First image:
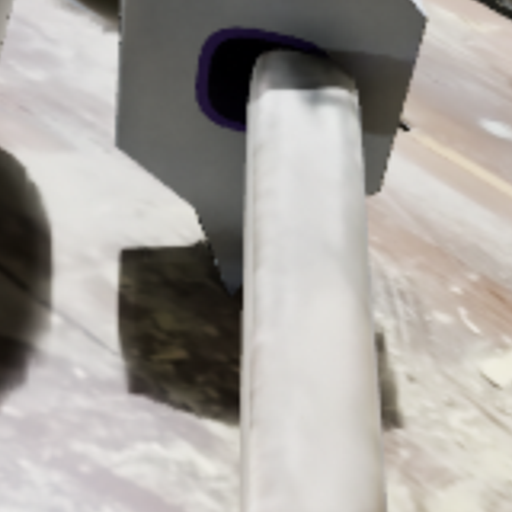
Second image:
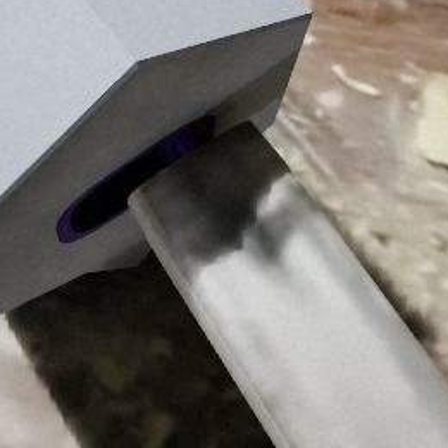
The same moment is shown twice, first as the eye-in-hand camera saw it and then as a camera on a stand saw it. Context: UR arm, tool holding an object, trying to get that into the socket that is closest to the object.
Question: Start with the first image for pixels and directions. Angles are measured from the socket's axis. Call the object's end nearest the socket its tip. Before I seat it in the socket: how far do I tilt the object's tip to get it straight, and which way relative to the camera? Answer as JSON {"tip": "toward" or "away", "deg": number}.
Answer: {"tip": "away", "deg": 7}
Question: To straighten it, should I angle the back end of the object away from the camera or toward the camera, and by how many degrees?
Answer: Toward the camera, 7 degrees
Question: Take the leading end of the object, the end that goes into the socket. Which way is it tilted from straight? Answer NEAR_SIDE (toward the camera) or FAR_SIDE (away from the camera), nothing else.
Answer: NEAR_SIDE
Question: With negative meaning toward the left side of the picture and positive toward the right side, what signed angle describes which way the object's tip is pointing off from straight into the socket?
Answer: +5°
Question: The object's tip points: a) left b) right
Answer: b
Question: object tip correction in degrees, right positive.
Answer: -5
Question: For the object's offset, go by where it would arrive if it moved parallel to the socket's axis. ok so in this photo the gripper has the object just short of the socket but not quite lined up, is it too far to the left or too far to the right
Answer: too far to the right
